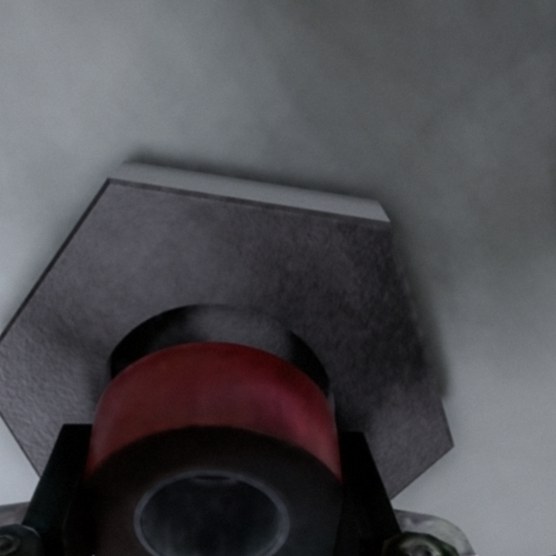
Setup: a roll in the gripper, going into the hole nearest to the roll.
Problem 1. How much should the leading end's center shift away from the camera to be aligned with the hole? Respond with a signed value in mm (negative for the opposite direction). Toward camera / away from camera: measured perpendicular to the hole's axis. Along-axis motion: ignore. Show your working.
Leading end at (215, 436), hole at (215, 411)
Gap along the axis ≈ 10.3 mm
Pushed straight in, it lands at (217, 412)
Its miss has a component of 0.3 px farther from the camera
Scale that way ≈ 3.74 px/mm
Offset = 0.3 / 3.74 = 0.1 mm
Final answer: -0.1

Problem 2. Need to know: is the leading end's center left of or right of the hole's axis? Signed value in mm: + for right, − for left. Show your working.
Leading end at (215, 436), hole at (215, 411)
Gap along the axis ≈ 10.3 mm
Pushed straight in, it lands at (217, 412)
Its miss has a component of 2.0 px right
Scale that way ≈ 4.35 px/mm
Offset = 2.0 / 4.35 = 0.5 mm
Final answer: 0.5

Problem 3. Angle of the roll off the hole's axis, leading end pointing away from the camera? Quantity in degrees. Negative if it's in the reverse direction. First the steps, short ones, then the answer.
If it were straight, the roll would be seen about 33° from end-on
It's seen about 43° from end-on
Its back end leans 43 - 33 = 10° farther from the camera, so its leading end points closer to the camera
Final answer: -10

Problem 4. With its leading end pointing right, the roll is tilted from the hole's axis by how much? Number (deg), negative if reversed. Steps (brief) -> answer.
Leading end at (215, 436)
20 mm back along its center line: (213, 506)
If it were straight, that would be at (208, 492)
The difference has a component of 6.4 px right
At about 5.18 px/mm, that's 6.4 / 5.18 = 1.2 mm
Its back end leans asin(1.2 / 20) = 3° that way, so its leading end points left
Final answer: -3
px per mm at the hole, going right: 4.3
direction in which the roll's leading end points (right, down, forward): [0.01, -0.64, 0.77]
